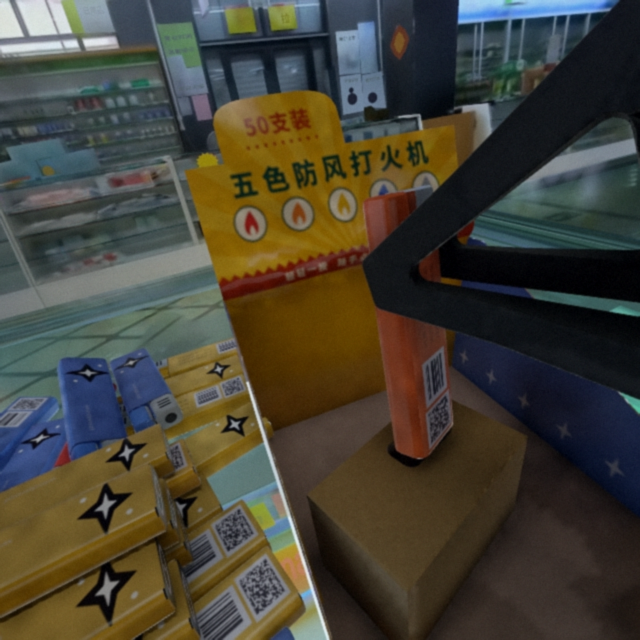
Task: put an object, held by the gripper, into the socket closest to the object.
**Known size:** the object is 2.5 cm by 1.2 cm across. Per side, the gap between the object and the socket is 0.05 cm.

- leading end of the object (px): (425, 435)
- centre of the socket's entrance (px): (420, 438)
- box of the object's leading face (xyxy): [391, 413, 456, 463]
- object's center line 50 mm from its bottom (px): (409, 299)
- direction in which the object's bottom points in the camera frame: [0.18, 0.94, 0.30]
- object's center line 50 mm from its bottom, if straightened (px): (426, 310)
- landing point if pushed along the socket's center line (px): (425, 444)
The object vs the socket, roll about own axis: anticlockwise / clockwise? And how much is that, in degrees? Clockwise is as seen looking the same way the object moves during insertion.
anticlockwise, 8 degrees
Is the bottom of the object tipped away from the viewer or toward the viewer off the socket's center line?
toward
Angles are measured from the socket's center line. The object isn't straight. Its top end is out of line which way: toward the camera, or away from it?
away
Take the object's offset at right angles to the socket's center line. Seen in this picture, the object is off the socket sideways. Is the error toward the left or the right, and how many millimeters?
Toward the right, 1.8 mm
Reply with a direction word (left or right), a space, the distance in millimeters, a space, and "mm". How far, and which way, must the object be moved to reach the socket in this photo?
left 1.8 mm
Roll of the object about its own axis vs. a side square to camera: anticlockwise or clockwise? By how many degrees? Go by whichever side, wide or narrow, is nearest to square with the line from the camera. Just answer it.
clockwise, 31 degrees
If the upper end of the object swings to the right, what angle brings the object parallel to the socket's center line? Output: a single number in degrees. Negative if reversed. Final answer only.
6
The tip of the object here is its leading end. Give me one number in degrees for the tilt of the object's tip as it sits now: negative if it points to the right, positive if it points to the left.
-6°
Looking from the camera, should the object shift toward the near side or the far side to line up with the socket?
Far side
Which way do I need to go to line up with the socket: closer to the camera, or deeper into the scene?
Deeper into the scene.
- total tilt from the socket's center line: 12 degrees
